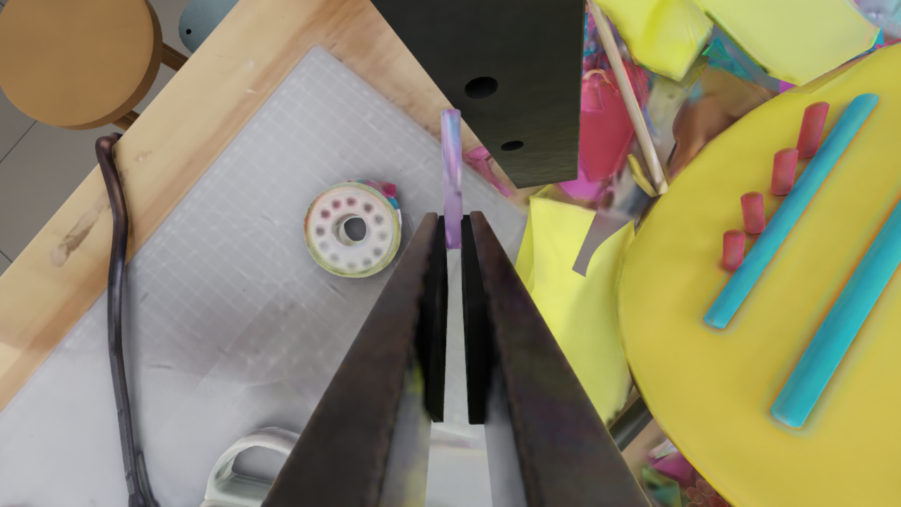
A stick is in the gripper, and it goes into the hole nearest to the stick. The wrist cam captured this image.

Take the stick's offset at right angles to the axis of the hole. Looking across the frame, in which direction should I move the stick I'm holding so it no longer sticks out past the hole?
To the right.
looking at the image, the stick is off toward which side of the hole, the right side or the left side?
the left side
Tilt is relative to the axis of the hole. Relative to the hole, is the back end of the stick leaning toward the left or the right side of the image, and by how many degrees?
Toward the left side, 2 degrees
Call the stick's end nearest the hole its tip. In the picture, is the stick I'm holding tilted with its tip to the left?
No
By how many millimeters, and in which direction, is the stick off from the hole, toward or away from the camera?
4 mm away from the camera
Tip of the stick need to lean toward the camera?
No
